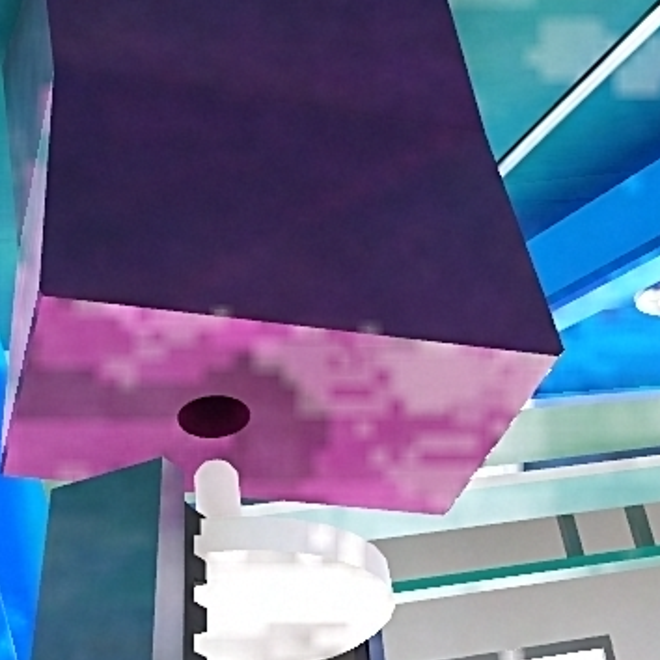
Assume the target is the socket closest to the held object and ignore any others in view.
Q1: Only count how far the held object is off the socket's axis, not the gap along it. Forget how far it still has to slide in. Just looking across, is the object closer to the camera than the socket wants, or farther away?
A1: farther away
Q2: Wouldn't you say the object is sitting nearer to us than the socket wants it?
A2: No
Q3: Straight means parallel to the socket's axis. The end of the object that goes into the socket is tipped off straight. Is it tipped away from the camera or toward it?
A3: toward
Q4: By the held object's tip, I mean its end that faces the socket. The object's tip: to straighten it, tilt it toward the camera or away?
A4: Away, by 5.1°.
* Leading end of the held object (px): (215, 466)
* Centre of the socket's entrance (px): (213, 417)
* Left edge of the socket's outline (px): (177, 419)
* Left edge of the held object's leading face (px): (193, 468)
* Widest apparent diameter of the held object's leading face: 43 px
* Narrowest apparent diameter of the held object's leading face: 20 px
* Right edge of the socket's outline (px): (250, 414)
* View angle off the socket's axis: 55.7 degrees
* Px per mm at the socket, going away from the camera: 5.6
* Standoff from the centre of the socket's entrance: 0.9 mm
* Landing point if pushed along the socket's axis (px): (214, 459)
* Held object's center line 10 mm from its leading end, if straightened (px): (221, 554)
